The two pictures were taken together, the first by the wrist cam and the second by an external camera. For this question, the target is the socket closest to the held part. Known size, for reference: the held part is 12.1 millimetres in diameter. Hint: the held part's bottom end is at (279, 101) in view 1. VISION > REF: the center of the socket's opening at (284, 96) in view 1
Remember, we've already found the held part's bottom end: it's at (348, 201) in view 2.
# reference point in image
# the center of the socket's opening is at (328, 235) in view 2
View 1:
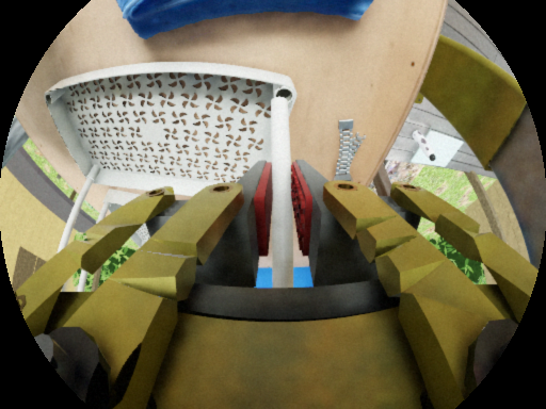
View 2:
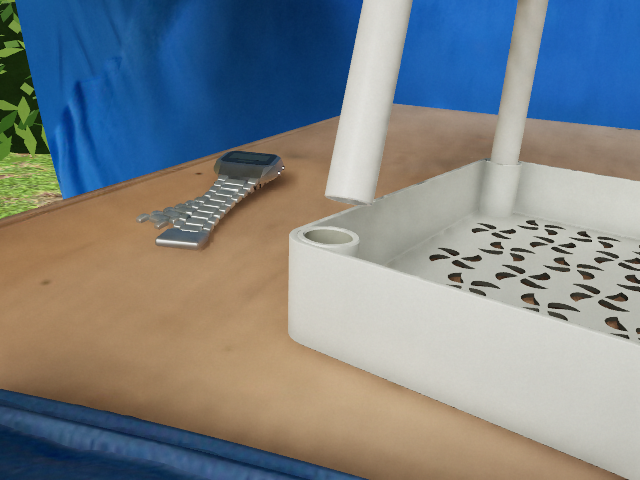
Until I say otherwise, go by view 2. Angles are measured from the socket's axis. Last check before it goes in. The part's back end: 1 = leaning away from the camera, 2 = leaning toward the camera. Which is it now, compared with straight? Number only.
1
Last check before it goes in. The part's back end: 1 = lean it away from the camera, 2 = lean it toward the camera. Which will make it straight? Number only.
2
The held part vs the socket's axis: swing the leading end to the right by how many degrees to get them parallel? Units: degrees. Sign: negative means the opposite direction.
6
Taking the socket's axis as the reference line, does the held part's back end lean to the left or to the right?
right
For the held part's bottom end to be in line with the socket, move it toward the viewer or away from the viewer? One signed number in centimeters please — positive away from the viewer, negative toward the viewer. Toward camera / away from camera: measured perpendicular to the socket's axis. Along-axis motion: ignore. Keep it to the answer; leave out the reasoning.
0.08
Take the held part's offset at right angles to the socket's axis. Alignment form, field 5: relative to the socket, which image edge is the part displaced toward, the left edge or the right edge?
Right edge
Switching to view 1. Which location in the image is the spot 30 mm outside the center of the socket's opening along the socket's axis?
(286, 115)
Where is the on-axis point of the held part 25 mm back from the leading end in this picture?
(280, 129)
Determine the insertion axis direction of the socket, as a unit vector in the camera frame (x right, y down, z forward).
[-0.01, -0.85, 0.53]
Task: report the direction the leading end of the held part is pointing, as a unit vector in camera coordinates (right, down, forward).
[-0.01, -0.99, 0.17]
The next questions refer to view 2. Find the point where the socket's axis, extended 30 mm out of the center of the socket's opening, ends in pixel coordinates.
(338, 116)
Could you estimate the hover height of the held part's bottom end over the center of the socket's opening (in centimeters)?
0.97
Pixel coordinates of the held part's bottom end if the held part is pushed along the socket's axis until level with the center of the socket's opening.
(345, 238)
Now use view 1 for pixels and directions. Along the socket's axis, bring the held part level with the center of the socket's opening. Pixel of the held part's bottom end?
(278, 96)
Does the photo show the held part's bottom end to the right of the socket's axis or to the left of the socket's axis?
left
